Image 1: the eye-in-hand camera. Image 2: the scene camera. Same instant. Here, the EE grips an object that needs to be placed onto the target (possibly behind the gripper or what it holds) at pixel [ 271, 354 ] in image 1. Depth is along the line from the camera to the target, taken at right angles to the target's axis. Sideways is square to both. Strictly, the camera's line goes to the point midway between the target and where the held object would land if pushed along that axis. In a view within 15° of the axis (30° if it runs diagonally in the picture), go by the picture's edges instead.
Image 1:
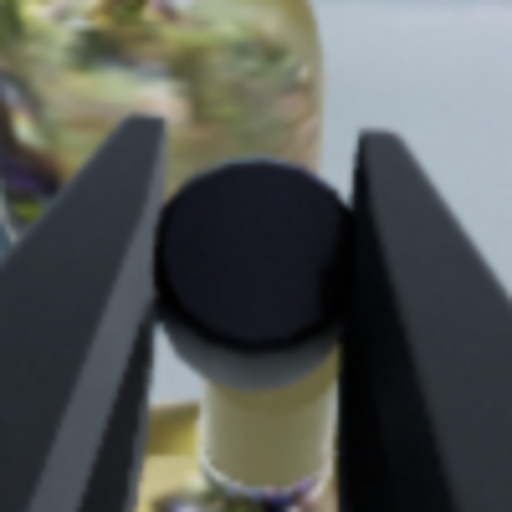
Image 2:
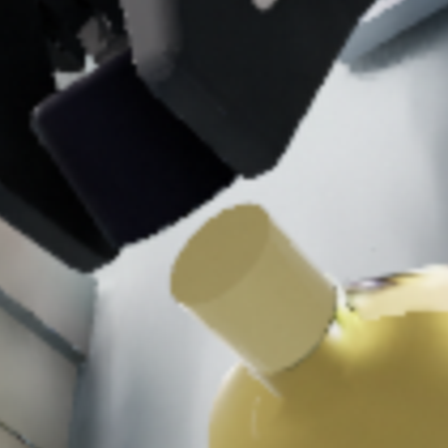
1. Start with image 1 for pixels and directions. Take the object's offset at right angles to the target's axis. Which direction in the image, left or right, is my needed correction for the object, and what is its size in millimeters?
Right, 1.7 mm

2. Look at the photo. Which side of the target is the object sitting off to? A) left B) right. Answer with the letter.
A

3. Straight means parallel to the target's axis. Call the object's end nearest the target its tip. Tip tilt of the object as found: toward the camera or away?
As found, the tip is tilted 23.5° away from the camera.

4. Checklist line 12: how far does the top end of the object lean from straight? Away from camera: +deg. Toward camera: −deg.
-23.5°

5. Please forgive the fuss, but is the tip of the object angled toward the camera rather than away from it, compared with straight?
No
